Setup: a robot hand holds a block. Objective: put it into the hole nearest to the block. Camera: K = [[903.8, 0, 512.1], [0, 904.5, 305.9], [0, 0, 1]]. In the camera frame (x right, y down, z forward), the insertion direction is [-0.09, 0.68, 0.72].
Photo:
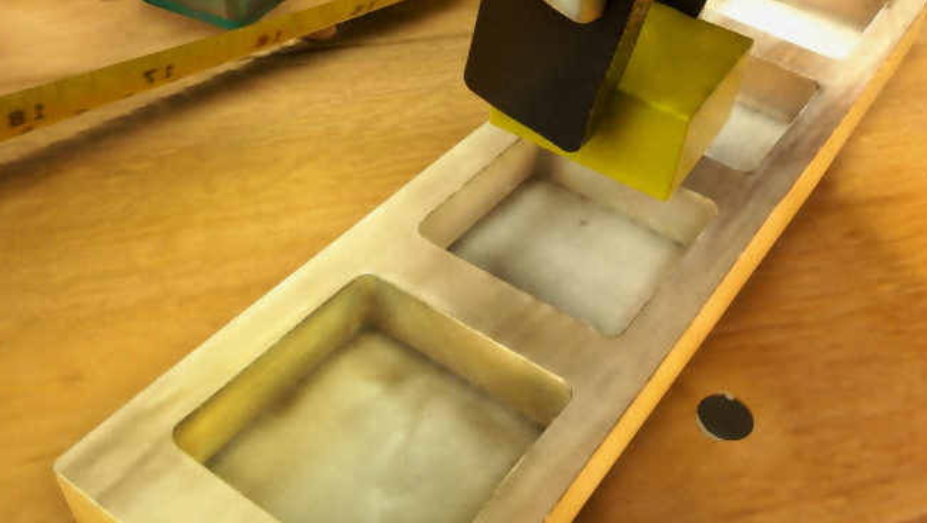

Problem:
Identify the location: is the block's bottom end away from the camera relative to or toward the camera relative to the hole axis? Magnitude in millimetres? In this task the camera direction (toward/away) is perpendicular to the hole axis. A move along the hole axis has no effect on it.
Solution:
away, 14 mm

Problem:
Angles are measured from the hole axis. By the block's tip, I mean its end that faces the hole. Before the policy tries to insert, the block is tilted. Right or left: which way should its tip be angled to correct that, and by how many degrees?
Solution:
Right, 1.5 degrees

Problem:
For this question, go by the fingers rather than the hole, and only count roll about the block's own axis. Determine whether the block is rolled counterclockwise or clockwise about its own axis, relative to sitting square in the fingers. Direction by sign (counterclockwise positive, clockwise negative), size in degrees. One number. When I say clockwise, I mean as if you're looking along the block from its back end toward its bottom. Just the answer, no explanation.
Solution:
+2.7

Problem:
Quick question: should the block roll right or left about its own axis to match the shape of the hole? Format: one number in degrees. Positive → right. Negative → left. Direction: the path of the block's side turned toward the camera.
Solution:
-3.4

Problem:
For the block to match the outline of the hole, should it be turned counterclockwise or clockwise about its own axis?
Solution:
clockwise

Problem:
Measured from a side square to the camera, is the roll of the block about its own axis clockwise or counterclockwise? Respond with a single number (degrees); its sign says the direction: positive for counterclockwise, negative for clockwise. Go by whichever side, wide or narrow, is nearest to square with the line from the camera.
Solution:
-17.7

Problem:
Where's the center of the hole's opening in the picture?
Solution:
(572, 218)

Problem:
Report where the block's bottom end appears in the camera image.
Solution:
(612, 122)

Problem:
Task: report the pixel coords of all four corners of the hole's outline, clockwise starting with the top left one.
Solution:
(408, 230), (538, 121), (724, 206), (616, 342)

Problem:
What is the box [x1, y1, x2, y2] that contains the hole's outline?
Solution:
[408, 121, 724, 342]

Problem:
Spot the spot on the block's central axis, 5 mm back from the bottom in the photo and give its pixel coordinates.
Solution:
(618, 97)

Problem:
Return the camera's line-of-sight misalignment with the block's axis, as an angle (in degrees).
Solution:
55.7°

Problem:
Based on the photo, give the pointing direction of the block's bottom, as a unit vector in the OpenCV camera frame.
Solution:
[-0.12, 0.67, 0.73]

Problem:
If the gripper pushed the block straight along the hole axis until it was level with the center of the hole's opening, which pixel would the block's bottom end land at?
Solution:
(601, 173)

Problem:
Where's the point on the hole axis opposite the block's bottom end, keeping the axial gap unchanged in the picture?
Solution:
(582, 166)

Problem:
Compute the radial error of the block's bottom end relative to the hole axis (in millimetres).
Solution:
14 mm
